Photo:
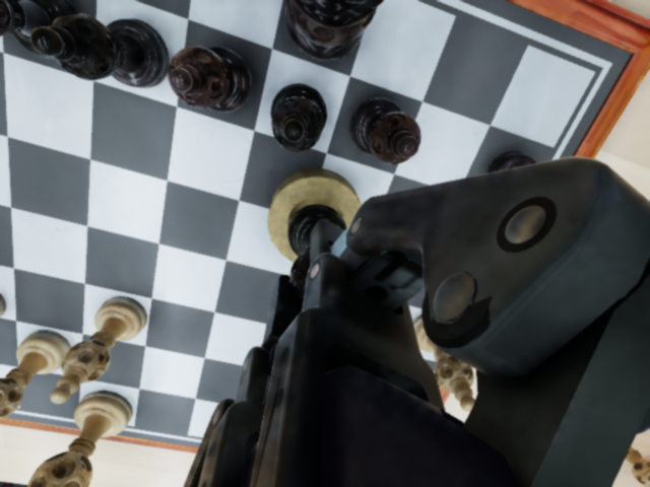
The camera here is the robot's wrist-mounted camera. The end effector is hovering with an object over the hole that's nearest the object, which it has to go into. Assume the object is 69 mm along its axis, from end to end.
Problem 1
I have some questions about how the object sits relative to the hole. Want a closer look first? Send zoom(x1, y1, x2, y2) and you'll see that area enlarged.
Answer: zoom(260, 170, 380, 290)
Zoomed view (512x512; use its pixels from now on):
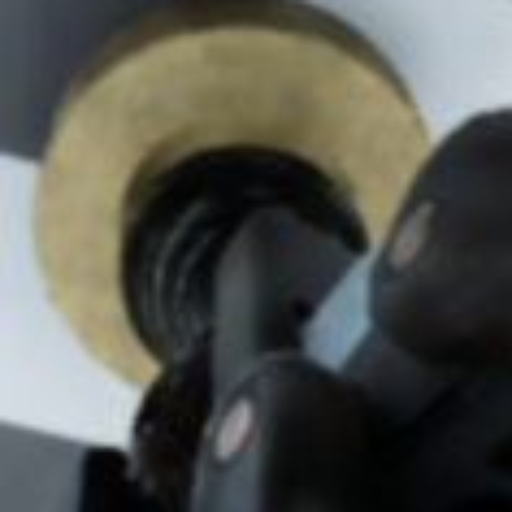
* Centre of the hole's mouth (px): [242, 232]
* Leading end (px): [247, 259]
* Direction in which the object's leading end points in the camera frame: [-0.03, -0.42, 0.91]
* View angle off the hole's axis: 21°
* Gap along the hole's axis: 15 mm
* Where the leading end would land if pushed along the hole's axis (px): [243, 213]

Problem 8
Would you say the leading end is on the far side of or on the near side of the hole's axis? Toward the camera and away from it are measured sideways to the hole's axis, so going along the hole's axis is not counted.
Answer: Near side

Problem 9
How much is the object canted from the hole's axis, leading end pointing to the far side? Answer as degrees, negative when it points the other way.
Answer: -1
